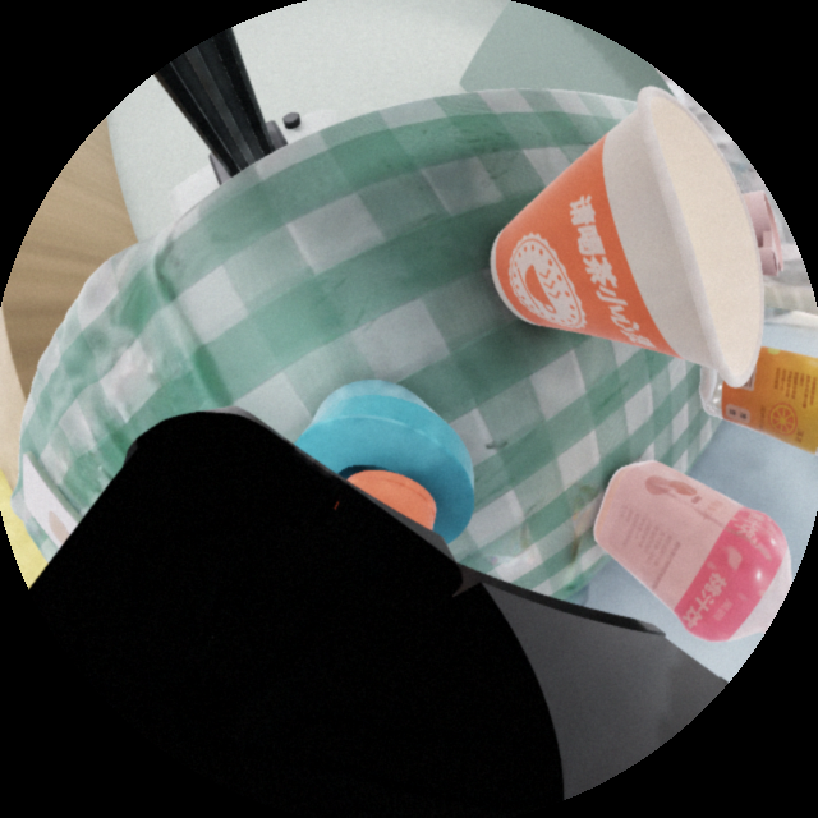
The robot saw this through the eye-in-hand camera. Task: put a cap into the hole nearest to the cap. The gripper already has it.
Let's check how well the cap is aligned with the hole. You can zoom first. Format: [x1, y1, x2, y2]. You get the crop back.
[260, 390, 470, 600]
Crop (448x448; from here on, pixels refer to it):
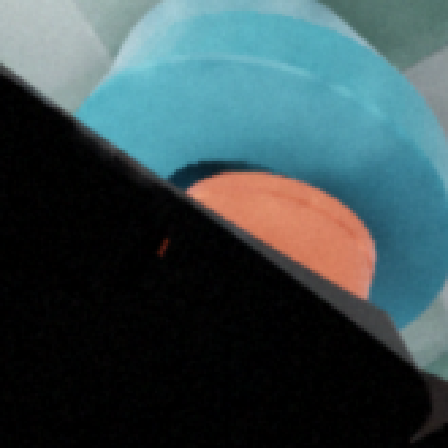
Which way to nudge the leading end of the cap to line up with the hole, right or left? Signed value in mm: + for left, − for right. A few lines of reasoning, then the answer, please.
Leading end at (272, 246), hole at (245, 239)
Gap along the axis ≈ 3.5 mm
Pushed straight in, it lands at (277, 231)
Its miss has a component of 28.1 px right
Scale that way ≈ 6.0 px/mm
Offset = 28.1 / 6.0 = 4.7 mm
=> 4.7
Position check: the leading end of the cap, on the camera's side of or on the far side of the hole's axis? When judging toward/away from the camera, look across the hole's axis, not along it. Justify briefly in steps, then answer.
Leading end at (272, 246), hole at (245, 239)
Gap along the axis ≈ 3.5 mm
Pushed straight in, it lands at (277, 231)
Its miss has a component of 17.8 px towards the camera
Scale that way ≈ 4.04 px/mm
Offset = 17.8 / 4.04 = 4.4 mm
=> Camera's side
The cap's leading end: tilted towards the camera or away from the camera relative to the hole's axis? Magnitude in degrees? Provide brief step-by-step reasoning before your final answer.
If it were straight, the cap would be seen about 48° from end-on
It's seen about 53° from end-on
Its rear end leans 53 - 48 = 5° away from the camera, so its leading end points towards the camera
=> Towards, 5°
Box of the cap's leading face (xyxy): [175, 172, 375, 304]
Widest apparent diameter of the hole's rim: 200 px
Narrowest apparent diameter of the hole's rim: 133 px
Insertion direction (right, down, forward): [0.16, -0.45, 0.88]
